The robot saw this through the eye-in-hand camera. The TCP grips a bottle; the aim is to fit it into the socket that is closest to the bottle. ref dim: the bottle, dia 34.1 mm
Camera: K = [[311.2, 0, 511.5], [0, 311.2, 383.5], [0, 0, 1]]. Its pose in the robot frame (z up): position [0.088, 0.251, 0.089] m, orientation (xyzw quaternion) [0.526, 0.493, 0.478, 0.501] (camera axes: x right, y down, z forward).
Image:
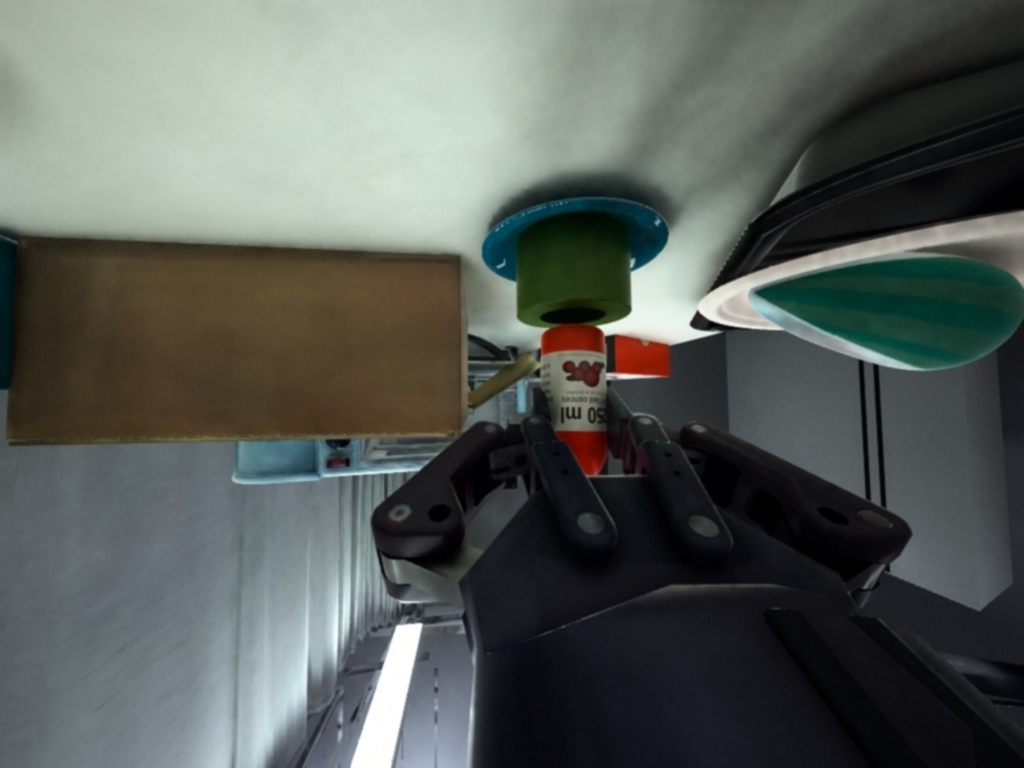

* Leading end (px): (572, 331)
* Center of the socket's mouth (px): (572, 316)
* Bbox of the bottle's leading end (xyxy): [543, 322, 602, 339]
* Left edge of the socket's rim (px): (539, 318)
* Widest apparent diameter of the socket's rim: 67 px
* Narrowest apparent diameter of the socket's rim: 16 px
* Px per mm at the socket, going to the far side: 0.5
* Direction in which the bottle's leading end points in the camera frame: [0.02, -0.99, 0.13]
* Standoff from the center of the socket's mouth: 9 mm
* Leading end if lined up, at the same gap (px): (572, 332)
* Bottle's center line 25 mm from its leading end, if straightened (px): (573, 377)
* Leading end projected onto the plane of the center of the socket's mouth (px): (572, 315)

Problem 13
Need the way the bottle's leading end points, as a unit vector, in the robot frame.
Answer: [0.09, 0.02, -1.00]

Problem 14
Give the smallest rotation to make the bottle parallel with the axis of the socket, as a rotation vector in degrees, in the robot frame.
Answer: [-1, 5, 0]

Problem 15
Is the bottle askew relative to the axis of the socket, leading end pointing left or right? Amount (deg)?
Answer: 0°

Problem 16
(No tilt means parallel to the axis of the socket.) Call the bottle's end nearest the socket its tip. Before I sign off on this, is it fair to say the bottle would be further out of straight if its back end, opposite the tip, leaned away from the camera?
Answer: No

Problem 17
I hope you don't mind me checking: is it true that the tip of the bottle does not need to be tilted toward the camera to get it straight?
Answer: No

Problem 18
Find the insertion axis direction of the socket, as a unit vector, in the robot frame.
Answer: [0.00, 0.00, -1.00]
